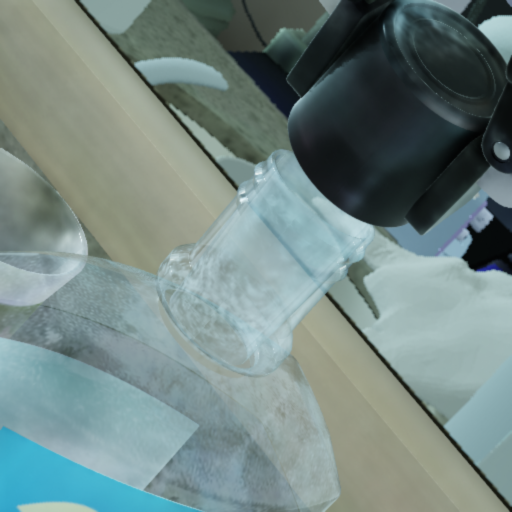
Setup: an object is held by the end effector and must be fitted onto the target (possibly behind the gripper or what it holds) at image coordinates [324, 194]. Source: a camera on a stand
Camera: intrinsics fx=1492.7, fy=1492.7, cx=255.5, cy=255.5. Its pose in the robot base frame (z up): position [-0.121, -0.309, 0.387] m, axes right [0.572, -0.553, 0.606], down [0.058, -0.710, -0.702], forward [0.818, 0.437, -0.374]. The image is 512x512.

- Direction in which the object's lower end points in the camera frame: [-0.52, 0.55, 0.65]
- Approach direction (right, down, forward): [-0.61, 0.70, 0.37]
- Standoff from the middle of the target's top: 11.2 mm
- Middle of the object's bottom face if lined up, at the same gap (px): x=351, y=163
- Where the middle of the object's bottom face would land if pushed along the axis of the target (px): x=328, y=192
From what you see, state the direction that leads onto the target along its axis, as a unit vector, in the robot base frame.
[0.00, 0.00, -1.00]
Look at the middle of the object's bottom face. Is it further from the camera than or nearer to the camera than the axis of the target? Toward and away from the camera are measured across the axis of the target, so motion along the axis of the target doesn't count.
Further
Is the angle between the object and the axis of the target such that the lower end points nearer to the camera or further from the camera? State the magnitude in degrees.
Further, 18.5°
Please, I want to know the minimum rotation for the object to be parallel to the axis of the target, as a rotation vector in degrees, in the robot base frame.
[-11, 15, 0]
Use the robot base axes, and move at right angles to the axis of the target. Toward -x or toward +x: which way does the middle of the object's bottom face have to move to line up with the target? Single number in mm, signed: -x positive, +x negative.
2.9
